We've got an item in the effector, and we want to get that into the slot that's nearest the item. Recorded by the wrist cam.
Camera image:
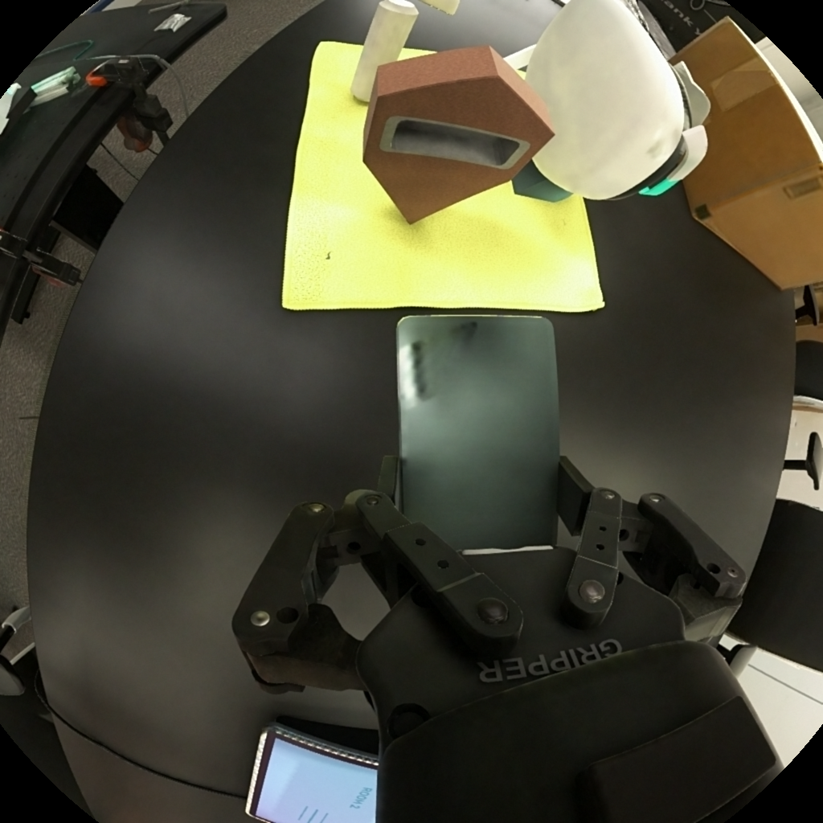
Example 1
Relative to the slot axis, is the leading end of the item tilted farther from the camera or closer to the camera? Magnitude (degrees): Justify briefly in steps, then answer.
If it were straight, the item would be seen about 78° from end-on
It's seen about 74° from end-on
Its rear end leans 78 - 74 = 4° closer to the camera, so its leading end points farther from the camera
So: Farther, 4°
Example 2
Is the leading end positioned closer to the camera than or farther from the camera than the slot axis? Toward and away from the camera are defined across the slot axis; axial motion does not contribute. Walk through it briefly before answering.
Leading end at (473, 320), slot at (456, 143)
Gap along the axis ≈ 116.8 mm
Pushed straight in, it lands at (454, 130)
Its miss has a component of 13.0 px closer to the camera
Scale that way ≈ 1.03 px/mm
Offset = 13.0 / 1.03 = 12.6 mm
So: Closer
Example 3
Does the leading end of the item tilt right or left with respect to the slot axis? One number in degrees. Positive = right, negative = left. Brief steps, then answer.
Leading end at (473, 320)
50 mm back along its center line: (478, 427)
If it were straight, that would be at (479, 426)
The difference has a component of 0.3 px left
At about 2.15 px/mm, that's 0.3 / 2.15 = 0.1 mm
Its rear end leans asin(0.1 / 50) = 0° that way
So: 0
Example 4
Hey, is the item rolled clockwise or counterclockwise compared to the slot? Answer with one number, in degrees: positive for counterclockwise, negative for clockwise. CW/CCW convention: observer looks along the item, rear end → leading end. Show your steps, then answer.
Across its leading end, its midline runs from (401, 321) to (541, 321)
Matched to the slot, that would run from (403, 316) to (534, 325)
So it's rolled about 14° counterclockwise
So: 14
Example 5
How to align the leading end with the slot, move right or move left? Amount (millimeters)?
0.0 mm
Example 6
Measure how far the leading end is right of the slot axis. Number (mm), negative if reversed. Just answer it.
0.0
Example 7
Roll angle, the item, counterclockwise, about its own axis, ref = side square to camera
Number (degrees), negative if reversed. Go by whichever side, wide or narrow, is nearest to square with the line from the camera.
-11
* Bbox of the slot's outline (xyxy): [389, 119, 522, 166]
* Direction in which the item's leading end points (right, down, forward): [-0.03, -1.00, 0.02]
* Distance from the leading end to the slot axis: 12.7 mm
